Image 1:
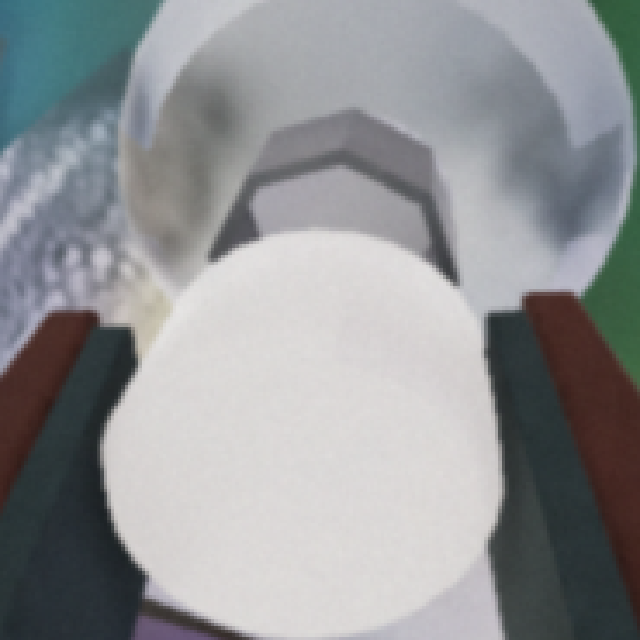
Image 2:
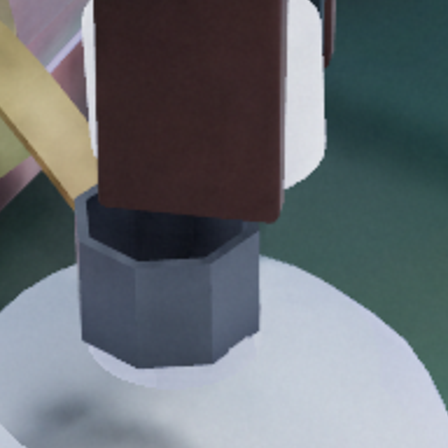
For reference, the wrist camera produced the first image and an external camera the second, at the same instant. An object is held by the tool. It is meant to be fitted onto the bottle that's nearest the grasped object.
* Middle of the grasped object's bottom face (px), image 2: (207, 141)
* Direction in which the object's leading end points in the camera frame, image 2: [-0.01, 0.85, 0.52]
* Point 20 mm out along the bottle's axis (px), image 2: (162, 74)
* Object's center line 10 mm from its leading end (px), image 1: (317, 451)
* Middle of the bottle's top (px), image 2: (165, 213)
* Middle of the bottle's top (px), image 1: (333, 269)

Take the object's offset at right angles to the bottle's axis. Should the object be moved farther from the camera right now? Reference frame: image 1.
No
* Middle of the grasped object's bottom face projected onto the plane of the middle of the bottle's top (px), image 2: (209, 218)
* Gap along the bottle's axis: 11.2 mm
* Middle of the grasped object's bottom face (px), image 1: (321, 381)
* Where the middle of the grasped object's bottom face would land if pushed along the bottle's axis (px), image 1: (333, 321)
